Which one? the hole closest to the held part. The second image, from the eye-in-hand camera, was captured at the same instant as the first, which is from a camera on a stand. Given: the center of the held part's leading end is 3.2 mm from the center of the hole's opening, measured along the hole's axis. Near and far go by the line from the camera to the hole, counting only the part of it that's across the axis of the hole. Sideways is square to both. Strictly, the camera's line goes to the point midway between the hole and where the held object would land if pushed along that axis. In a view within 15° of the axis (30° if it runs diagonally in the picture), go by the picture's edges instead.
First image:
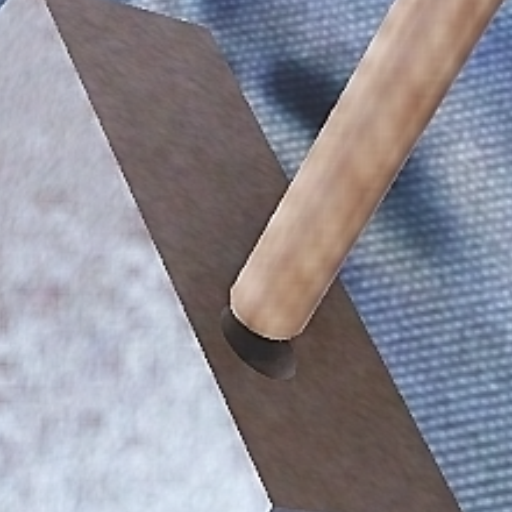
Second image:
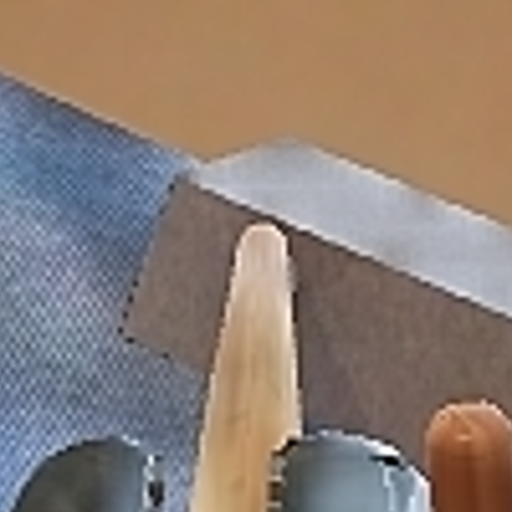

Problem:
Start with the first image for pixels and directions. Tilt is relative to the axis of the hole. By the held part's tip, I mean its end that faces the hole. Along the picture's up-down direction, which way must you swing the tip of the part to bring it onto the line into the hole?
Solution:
Upward

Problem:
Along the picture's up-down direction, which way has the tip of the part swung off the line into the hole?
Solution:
Downward

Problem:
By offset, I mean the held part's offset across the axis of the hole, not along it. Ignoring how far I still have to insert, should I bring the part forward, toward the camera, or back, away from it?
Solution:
I should bring it back.

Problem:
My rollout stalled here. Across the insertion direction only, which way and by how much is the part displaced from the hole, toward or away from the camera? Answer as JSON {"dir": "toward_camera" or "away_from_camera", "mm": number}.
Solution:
{"dir": "toward_camera", "mm": 3.5}
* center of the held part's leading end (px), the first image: (258, 323)
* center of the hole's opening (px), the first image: (258, 341)
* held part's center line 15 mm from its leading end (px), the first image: (358, 153)
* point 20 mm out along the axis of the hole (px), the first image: (438, 165)
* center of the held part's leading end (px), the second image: (262, 247)
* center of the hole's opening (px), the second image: (269, 275)
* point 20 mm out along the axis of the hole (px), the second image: (227, 298)
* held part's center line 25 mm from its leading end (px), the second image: (261, 275)
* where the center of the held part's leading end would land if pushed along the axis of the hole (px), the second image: (269, 244)
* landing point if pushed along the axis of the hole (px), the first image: (231, 350)
